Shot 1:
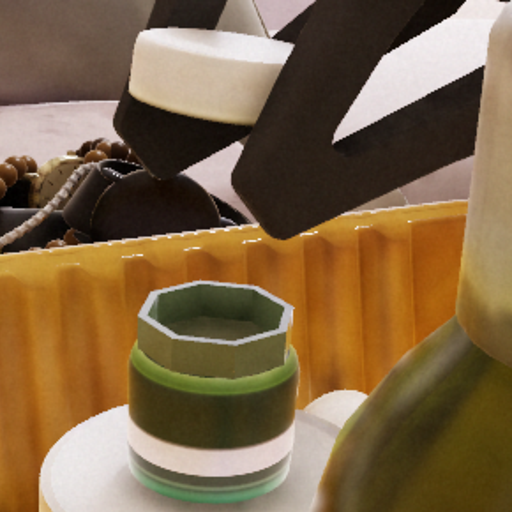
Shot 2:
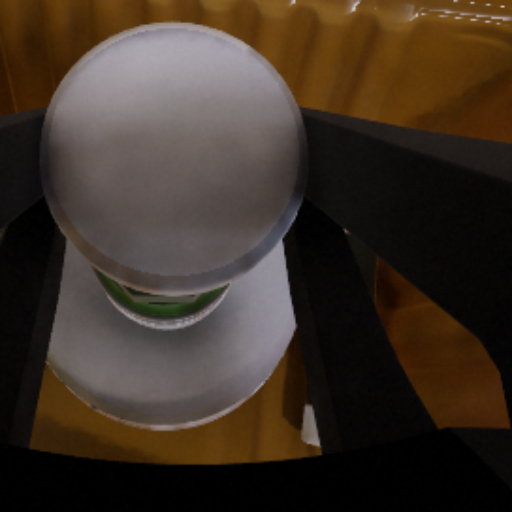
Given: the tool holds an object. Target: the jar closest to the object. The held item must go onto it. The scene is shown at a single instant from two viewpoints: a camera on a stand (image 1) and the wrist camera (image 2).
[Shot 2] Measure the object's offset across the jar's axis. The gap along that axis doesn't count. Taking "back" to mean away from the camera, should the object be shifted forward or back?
back
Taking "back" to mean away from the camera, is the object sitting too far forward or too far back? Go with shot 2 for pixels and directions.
too far forward
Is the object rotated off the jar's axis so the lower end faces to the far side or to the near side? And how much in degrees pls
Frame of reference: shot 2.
Far side, 7 deg
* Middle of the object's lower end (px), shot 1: [228, 105]
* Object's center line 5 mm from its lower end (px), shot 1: [233, 74]
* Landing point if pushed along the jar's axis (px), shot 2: [174, 235]
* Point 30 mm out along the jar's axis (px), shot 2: [158, 157]
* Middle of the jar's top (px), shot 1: [217, 310]
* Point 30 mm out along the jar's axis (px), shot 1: [223, 136]
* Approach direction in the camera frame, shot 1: [-0.04, 0.90, 0.43]
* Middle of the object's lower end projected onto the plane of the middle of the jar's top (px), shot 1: [221, 303]
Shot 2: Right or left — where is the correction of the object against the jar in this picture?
Left
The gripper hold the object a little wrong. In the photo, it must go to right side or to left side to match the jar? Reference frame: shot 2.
Left side
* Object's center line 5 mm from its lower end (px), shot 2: [172, 152]
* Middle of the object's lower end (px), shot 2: [172, 162]
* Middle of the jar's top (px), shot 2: [163, 222]
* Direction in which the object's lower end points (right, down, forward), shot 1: [-0.13, 0.93, 0.36]
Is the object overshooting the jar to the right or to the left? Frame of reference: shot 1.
right
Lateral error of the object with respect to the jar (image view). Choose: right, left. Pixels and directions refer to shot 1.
Right
